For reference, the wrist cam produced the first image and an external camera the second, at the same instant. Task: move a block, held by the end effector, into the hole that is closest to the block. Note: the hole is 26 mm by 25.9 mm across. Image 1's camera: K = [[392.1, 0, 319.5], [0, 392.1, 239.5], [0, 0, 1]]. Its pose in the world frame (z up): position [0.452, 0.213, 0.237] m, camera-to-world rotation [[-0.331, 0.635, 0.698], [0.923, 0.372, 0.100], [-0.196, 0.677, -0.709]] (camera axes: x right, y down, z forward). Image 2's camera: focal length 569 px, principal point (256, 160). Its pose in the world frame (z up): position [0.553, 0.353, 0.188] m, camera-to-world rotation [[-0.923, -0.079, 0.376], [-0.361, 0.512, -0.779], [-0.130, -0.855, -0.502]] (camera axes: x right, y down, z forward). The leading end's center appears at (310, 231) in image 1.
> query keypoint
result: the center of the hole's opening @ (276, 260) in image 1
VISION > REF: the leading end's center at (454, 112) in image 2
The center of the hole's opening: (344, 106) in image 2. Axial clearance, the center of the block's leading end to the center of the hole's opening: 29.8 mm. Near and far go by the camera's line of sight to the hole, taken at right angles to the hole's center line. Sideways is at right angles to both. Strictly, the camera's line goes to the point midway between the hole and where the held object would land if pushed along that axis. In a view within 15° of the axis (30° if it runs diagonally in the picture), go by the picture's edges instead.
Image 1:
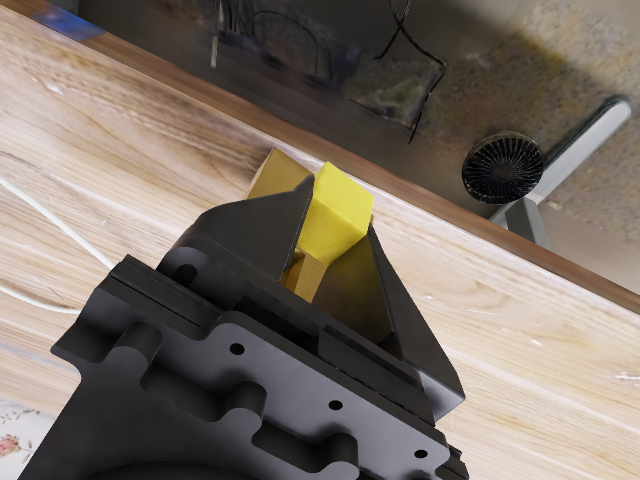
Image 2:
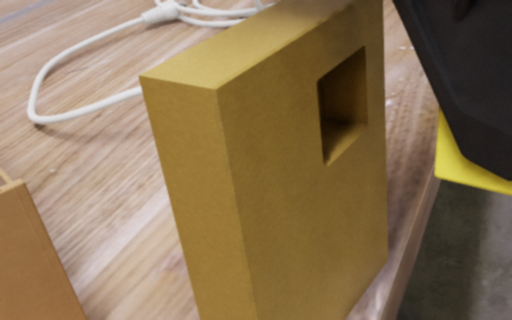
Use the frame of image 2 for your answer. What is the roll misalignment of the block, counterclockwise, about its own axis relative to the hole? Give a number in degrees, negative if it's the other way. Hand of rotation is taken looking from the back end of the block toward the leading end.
-3
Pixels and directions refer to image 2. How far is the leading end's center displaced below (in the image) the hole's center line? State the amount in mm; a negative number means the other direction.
-3.2
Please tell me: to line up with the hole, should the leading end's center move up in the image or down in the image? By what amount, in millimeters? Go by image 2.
down, 3.2 mm
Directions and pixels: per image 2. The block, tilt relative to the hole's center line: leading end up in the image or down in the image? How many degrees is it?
up, 1 degree
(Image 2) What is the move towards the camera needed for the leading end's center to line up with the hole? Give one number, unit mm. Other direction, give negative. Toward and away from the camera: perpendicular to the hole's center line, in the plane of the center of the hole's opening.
-2.2
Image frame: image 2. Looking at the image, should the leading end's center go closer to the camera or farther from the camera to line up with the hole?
farther
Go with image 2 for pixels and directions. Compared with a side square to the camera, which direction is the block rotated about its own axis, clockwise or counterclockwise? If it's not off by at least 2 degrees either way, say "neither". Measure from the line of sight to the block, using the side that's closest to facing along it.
counterclockwise
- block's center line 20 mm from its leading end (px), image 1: (340, 202)
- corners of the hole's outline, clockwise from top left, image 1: (261, 226), (305, 254), (293, 295), (242, 266)
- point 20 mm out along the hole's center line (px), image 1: (299, 237)
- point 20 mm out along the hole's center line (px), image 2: (415, 119)
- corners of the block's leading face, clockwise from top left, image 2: (438, 82), (475, 48), (467, 136), (432, 178)
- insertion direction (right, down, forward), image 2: [-0.80, -0.21, 0.56]
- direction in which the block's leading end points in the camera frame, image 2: [-0.80, -0.22, 0.56]
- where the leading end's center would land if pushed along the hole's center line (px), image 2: (343, 94)
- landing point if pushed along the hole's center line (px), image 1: (275, 266)
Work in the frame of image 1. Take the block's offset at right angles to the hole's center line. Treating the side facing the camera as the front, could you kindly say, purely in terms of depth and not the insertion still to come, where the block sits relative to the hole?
In front of it
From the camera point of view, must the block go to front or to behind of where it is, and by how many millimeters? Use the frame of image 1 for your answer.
To behind, 3.5 mm
